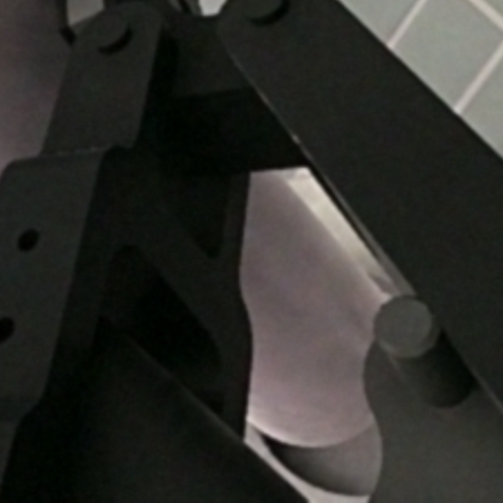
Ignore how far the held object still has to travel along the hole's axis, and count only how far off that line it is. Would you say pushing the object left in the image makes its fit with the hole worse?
Yes
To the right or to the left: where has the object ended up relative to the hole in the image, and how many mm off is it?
To the left, 4 mm
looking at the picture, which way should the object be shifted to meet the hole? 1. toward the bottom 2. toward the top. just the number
1
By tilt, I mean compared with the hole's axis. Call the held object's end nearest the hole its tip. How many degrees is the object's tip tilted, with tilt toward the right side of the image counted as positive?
7.1°
